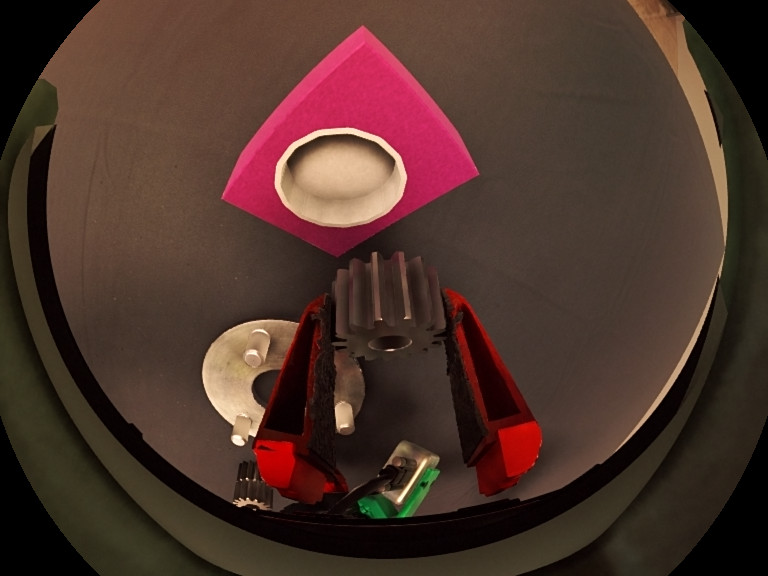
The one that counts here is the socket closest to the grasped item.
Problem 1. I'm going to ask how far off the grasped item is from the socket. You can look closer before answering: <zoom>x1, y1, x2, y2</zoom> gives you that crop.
<zoom>220, 0, 600, 380</zoom>
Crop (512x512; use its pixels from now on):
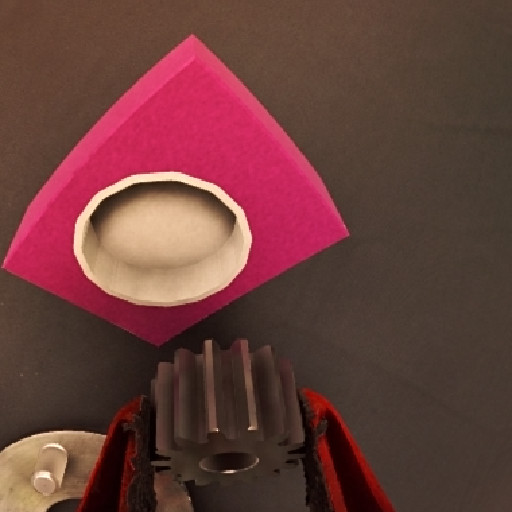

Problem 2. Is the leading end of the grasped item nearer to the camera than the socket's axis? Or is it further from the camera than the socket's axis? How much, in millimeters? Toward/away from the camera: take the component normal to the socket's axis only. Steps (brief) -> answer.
Leading end at x=223, y=382, socket at x=161, y=249
Gap along the axis ≈ 28.4 mm
Pushed straight in, it lands at x=216, y=308
Its miss has a component of 62.1 px further from the camera
Scale that way ≈ 2.25 px/mm
Offset = 62.1 / 2.25 = 27.6 mm
Answer: further, 27.6 mm

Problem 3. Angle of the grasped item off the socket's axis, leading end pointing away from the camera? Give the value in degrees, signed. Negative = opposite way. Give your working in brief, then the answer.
If it were straight, the grasped item would be seen about 61° from end-on
It's seen about 58° from end-on
Its rear end leans 61 - 58 = 3° nearer to the camera, so its leading end points further from the camera
Answer: 3

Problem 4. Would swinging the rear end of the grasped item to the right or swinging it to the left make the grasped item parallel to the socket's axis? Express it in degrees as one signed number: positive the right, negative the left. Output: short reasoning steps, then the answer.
Leading end at x=223, y=382
20 mm back along its center line: x=227, y=444
If it were straight, that would be at x=228, y=446
The difference has a component of 1.3 px to the left
At about 3.66 px/mm, that's 1.3 / 3.66 = 0.4 mm
Its rear end leans asin(0.4 / 20) = 1° that way, so its leading end points to the right
Answer: 1

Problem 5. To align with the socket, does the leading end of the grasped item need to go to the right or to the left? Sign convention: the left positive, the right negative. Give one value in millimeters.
15.8

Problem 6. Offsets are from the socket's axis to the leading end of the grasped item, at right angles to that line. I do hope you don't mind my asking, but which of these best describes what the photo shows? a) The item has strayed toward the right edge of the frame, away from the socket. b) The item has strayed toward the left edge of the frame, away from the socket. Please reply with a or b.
a

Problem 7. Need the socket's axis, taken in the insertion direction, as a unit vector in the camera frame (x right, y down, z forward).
[-0.08, -0.88, 0.47]

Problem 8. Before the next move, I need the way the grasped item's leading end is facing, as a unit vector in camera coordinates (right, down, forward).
[-0.06, -0.85, 0.53]
